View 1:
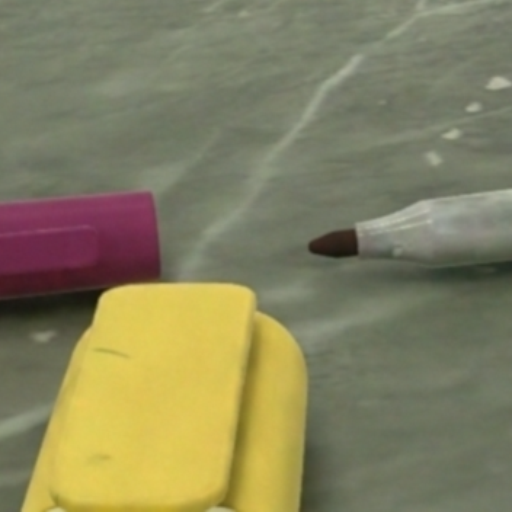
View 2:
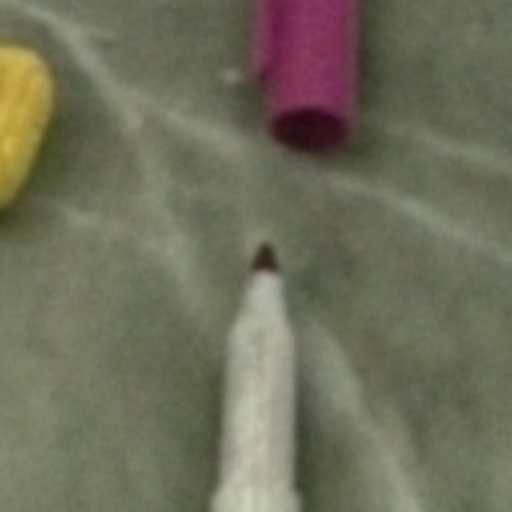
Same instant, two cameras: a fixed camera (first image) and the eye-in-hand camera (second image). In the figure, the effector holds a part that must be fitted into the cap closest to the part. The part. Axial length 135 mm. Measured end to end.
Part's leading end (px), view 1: [308, 247]
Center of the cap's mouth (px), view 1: [155, 235]
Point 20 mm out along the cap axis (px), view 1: [323, 218]
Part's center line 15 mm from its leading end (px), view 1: [435, 233]
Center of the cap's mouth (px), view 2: [309, 129]
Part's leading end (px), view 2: [265, 242]
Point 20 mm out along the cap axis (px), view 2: [305, 256]
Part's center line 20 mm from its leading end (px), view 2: [260, 381]
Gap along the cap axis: 17.2 mm
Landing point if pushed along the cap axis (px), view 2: [270, 135]
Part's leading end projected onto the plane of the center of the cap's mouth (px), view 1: [160, 262]
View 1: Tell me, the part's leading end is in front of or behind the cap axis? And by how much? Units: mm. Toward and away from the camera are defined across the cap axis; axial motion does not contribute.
4.1 mm in front
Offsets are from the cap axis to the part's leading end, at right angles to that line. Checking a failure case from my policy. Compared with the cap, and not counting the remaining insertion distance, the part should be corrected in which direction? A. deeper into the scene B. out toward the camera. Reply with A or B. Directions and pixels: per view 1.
A
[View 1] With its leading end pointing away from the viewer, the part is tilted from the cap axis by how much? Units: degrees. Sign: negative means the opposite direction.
0
